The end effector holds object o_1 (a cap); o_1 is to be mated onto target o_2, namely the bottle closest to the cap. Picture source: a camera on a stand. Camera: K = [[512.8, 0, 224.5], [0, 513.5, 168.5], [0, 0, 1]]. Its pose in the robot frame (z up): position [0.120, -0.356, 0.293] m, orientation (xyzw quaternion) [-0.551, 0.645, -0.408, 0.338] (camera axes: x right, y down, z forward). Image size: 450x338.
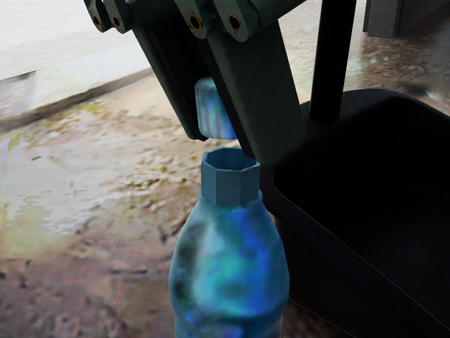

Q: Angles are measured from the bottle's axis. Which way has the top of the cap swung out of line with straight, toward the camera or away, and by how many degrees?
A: Away from the camera, 5°
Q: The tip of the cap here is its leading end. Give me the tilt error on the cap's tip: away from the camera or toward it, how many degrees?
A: Toward the camera, 5°
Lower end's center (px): (239, 127)
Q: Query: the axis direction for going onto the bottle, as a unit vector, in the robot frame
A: [0.00, 0.00, -1.00]
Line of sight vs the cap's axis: 74°
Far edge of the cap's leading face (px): (239, 116)
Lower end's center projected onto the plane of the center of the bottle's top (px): (238, 169)
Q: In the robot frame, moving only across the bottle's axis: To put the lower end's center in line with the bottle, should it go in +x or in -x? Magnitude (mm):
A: 10.4 mm +x
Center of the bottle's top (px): (231, 158)
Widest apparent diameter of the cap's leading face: 80 px
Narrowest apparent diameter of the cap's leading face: 23 px
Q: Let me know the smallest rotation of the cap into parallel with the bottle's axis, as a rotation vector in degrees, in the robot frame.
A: [6, -6, 0]
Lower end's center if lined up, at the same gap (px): (232, 118)
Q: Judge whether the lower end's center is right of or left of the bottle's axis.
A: Right
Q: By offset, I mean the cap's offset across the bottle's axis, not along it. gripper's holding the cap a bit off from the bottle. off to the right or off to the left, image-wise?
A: to the right
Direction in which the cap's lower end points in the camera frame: [0.11, 0.93, 0.36]
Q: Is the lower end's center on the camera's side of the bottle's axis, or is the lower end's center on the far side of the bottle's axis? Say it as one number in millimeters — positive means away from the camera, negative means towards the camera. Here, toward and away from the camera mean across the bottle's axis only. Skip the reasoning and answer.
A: -10.1
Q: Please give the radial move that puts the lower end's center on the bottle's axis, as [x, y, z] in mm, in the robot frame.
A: [10.4, 1.0, 0.0]
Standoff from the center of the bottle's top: 18.5 mm
